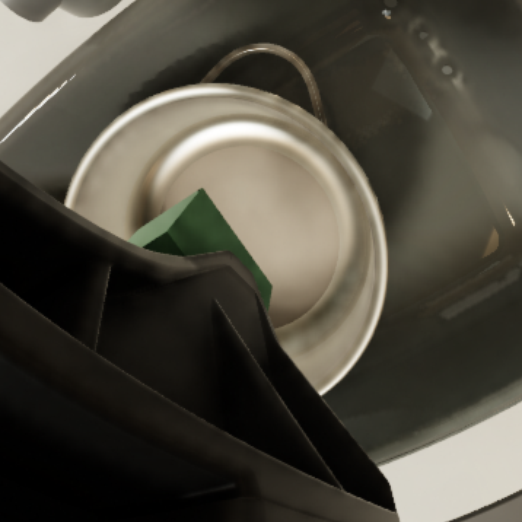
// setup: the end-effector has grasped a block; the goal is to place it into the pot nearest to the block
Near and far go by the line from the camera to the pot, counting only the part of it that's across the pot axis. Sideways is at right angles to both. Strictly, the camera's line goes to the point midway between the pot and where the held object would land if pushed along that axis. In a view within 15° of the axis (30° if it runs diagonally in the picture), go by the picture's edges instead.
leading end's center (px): [204, 258]
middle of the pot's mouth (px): [203, 265]
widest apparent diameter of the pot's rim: 331 px
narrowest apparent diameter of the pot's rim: 307 px
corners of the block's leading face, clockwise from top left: [138, 229], [202, 187], [272, 285], [207, 320]
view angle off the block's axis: 27°
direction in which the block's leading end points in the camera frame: [0.17, -0.29, 0.94]
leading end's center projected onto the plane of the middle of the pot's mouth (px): [214, 253]
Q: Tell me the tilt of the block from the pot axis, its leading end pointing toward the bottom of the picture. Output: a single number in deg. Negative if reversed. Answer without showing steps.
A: -15
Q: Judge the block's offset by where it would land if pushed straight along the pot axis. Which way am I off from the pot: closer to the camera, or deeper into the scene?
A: Closer to the camera.
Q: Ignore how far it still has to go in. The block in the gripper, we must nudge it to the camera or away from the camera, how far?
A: Away from the camera, 5.4 mm.
